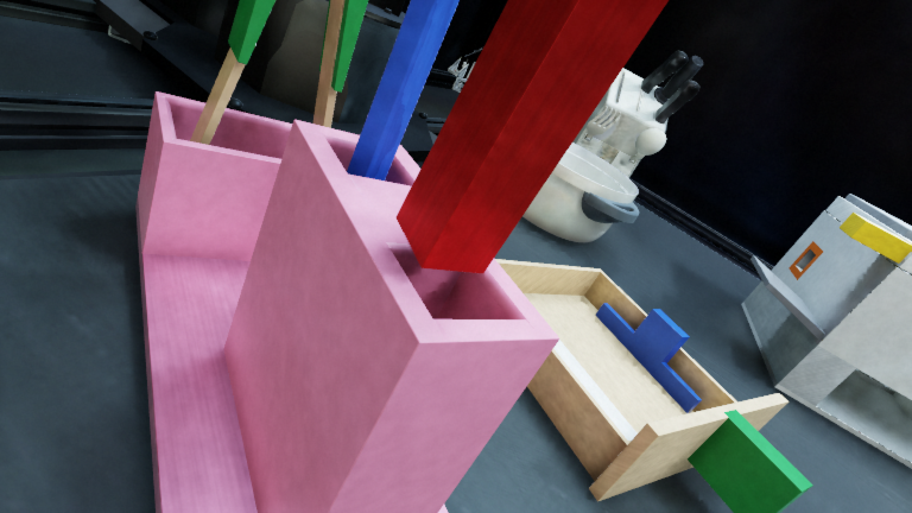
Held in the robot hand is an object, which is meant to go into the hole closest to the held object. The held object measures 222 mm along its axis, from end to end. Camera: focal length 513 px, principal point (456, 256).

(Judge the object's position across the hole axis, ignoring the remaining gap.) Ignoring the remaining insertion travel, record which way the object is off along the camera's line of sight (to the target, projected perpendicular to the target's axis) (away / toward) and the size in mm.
Away, 1.3 mm

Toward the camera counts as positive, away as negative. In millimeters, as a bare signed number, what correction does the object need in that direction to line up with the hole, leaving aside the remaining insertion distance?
1.3

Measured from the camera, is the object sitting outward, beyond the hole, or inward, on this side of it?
Outward

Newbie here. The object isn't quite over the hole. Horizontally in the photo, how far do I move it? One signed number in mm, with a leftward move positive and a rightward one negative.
-6.2 mm

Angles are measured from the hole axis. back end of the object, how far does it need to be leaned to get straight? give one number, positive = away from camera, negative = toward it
+4.2°

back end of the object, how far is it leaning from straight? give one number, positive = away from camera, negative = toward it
-4.2°

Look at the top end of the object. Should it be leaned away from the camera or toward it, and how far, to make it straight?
Away from the camera, 4.2 degrees

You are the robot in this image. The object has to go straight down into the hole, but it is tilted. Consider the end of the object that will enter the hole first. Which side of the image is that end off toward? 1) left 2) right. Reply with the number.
1

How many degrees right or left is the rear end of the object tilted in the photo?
3.6° right.
